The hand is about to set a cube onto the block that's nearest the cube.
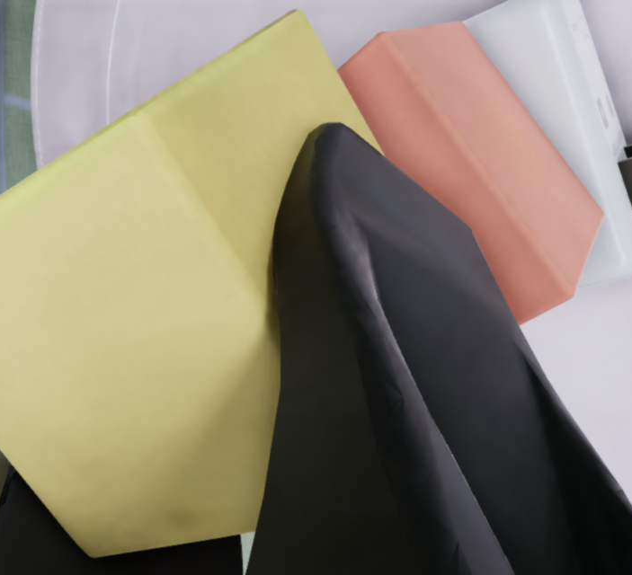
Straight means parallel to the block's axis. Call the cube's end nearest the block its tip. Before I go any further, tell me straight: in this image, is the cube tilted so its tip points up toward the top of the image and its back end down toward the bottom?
Yes
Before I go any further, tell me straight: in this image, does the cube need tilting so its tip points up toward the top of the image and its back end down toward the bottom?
No
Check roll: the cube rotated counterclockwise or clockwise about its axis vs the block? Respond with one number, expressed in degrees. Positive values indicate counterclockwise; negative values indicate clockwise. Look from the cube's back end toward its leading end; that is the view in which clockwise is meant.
-11
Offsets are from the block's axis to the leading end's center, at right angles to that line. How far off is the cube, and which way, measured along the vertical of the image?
4.6 mm toward the top
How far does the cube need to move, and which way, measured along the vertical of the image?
4.6 mm toward the bottom
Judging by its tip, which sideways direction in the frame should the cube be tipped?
Right
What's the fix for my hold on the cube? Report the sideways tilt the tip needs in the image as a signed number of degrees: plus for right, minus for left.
7°
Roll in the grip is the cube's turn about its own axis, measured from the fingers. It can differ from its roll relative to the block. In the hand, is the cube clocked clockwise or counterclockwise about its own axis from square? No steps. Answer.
Clockwise
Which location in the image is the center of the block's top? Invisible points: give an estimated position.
[353, 248]
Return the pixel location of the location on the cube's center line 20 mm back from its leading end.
[182, 296]
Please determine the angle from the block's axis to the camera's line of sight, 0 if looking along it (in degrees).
27 degrees
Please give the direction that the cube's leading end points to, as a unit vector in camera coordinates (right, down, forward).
[0.38, -0.48, 0.79]
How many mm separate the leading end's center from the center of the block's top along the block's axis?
6.0 mm
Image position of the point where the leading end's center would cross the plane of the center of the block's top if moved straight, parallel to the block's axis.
[278, 199]
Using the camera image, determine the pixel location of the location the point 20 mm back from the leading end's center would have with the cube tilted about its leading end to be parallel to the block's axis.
[158, 263]
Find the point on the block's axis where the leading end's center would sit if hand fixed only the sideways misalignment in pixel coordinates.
[334, 263]
